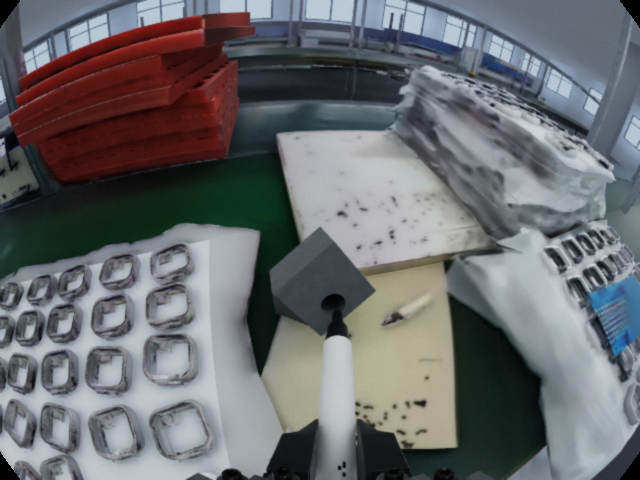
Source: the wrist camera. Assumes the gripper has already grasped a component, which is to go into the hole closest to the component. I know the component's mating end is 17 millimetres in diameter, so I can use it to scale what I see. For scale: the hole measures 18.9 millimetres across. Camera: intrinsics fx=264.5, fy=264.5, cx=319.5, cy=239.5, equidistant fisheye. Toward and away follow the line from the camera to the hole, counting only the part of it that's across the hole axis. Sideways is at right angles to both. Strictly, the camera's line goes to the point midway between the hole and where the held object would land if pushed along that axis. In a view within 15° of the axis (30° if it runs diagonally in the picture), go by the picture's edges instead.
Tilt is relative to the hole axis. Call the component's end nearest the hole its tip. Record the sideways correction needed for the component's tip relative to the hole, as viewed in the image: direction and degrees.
Left, 18°
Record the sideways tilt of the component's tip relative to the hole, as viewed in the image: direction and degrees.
Right, 18°
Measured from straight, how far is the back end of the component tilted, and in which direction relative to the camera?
2°, away from the camera
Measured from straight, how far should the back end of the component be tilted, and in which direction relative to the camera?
2°, toward the camera
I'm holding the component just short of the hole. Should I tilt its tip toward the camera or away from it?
Away from the camera.
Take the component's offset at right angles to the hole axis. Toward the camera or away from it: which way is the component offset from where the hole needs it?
Toward
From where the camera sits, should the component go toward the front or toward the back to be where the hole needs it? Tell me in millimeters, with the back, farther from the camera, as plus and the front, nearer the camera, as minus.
+1.8 mm
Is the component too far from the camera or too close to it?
Too close to the camera, by 1.8 mm.
